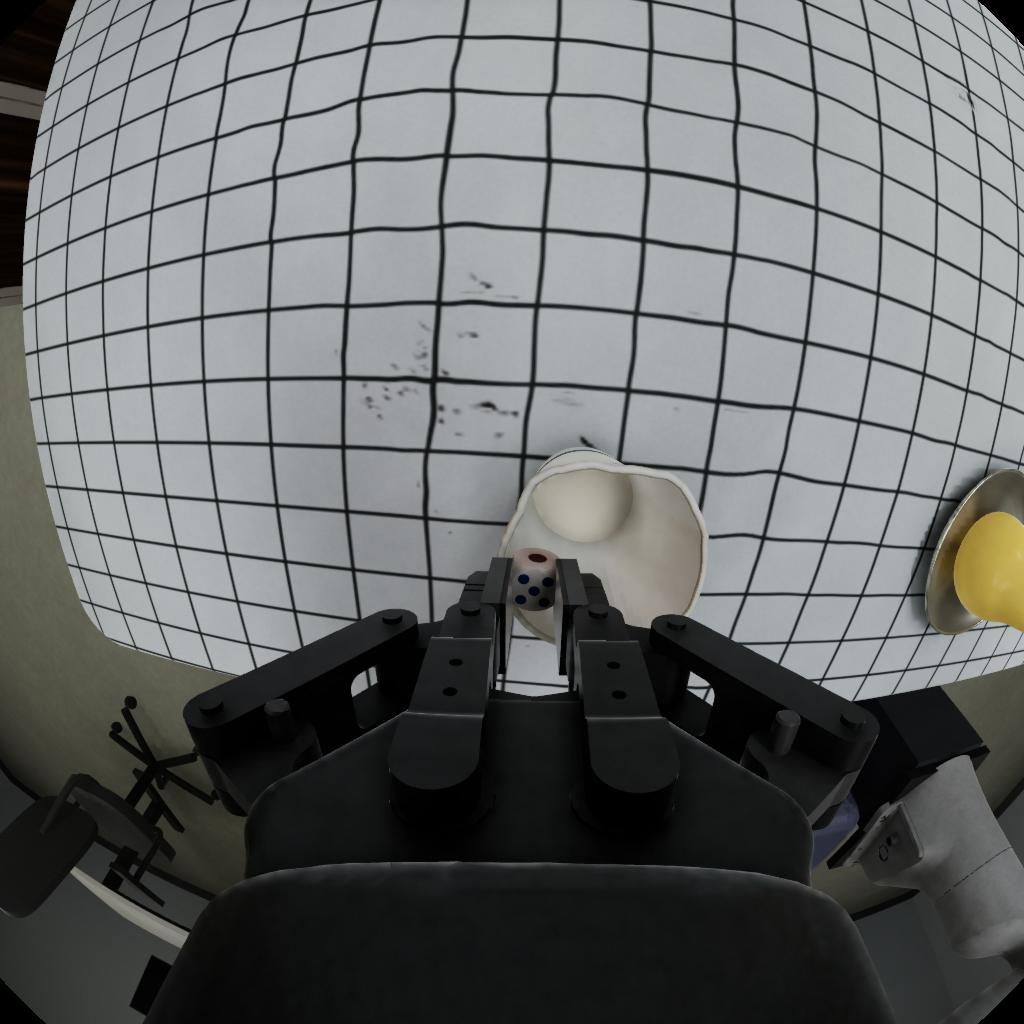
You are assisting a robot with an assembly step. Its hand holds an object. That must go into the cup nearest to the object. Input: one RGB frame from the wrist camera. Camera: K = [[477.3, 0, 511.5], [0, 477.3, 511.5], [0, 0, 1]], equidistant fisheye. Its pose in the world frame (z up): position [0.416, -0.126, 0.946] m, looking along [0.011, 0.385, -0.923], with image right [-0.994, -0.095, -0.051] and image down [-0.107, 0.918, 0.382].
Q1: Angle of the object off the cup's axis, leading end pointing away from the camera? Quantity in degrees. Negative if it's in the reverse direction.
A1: 0.8
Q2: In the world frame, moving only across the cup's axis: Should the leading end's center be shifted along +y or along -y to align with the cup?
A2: -y
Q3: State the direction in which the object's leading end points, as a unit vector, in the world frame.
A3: [0.00, 0.01, -1.00]
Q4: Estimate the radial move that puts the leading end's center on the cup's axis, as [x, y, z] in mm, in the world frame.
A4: [-26.2, -4.1, 0.0]
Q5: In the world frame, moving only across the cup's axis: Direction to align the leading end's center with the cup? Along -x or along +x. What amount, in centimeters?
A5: 2.62 cm -x
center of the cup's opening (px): [609, 563]
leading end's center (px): [534, 567]
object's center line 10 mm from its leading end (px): [534, 581]
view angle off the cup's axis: 29.8 degrees
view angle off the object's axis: 28.3 degrees
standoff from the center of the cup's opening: 0.10 cm
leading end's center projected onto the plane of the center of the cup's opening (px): [534, 566]
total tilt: 0.9 degrees
